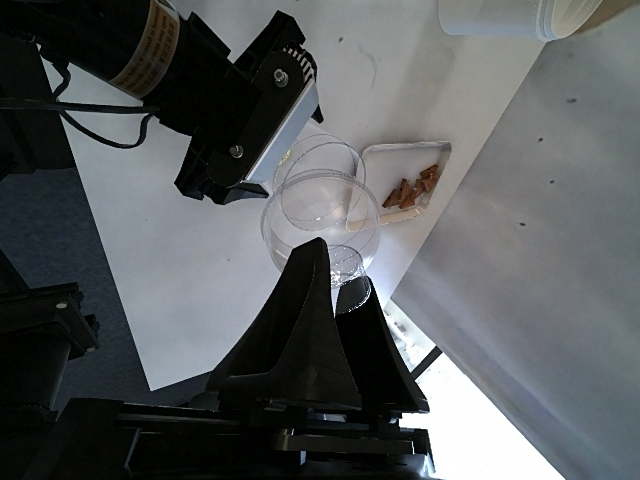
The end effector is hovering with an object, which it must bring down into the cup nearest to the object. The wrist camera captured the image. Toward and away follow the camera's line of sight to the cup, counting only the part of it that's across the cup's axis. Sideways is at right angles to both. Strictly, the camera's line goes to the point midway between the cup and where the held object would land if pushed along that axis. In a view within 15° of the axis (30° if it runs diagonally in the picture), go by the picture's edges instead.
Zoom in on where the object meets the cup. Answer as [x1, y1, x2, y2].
[230, 90, 480, 340]
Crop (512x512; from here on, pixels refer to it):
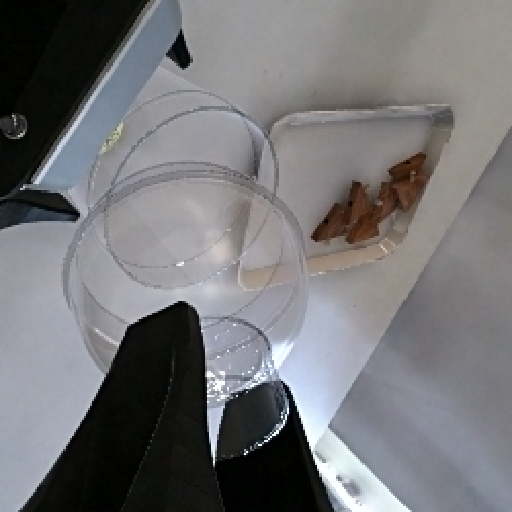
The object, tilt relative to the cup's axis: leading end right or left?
Right
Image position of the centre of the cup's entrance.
(197, 208)
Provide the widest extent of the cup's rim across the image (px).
194
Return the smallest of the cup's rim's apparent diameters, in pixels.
146
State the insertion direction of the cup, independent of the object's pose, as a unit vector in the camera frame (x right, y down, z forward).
[-0.46, -0.59, 0.67]
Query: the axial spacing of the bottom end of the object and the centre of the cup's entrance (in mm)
27.2
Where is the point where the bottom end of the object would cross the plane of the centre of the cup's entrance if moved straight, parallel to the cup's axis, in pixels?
(152, 224)
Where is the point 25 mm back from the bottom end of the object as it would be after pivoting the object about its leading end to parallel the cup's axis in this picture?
(214, 295)
